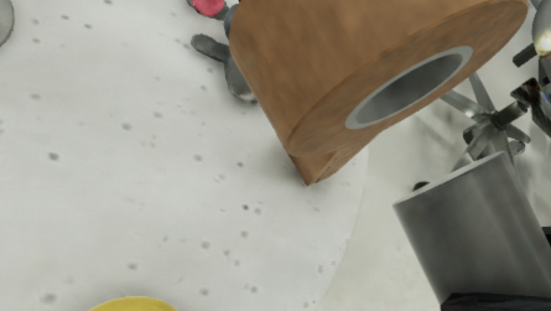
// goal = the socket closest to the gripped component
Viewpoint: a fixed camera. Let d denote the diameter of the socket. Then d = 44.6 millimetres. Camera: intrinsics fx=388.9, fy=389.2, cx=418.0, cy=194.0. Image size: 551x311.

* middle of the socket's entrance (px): (409,91)
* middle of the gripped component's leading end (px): (446,177)
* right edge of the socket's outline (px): (463,58)
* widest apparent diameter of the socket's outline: 125 px
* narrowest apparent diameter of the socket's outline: 28 px
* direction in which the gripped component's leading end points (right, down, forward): [-0.44, -0.90, -0.06]
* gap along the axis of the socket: 34 mm
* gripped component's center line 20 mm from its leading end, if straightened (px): (475,227)
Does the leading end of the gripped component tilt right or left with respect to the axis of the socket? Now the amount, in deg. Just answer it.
5 degrees right
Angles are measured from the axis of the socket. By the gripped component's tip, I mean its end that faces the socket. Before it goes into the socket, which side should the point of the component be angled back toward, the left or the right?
It should be angled back toward the left.
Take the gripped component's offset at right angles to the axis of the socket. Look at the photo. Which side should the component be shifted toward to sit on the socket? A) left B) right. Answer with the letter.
B
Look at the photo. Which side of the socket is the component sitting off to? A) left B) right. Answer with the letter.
A
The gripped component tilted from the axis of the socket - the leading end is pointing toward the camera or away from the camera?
toward
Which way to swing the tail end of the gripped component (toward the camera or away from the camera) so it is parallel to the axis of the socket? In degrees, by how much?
2 degrees toward
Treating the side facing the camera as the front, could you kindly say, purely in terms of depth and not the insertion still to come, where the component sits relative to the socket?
In front of it
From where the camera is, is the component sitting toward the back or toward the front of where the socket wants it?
front
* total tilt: 5 degrees
